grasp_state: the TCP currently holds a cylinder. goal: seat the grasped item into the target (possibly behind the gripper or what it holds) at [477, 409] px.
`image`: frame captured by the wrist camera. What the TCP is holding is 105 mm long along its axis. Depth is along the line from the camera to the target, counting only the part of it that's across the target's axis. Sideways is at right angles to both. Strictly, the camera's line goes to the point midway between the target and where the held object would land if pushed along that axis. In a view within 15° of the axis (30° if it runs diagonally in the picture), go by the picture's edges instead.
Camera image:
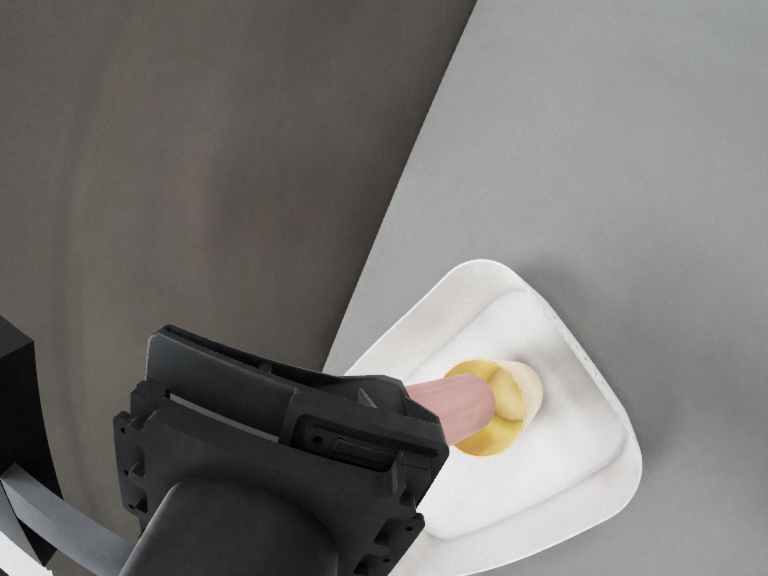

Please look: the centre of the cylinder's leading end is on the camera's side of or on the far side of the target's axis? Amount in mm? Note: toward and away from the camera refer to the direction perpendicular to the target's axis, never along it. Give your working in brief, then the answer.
Leading end at (468, 402), target at (477, 409)
Gap along the axis ≈ 3.9 mm
Pushed straight in, it lands at (470, 401)
Its miss has a component of 3.1 px away from the camera
Scale that way ≈ 1.19 px/mm
Offset = 3.1 / 1.19 = 2.6 mm
Answer: Far side, 2.6 mm
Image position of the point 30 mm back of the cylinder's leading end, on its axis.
(447, 410)
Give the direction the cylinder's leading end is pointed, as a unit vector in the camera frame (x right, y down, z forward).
[0.66, 0.09, 0.75]
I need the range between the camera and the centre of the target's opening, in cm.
26.4 cm
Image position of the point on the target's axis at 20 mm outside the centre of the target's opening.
(463, 415)
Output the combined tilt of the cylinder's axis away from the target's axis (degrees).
1°
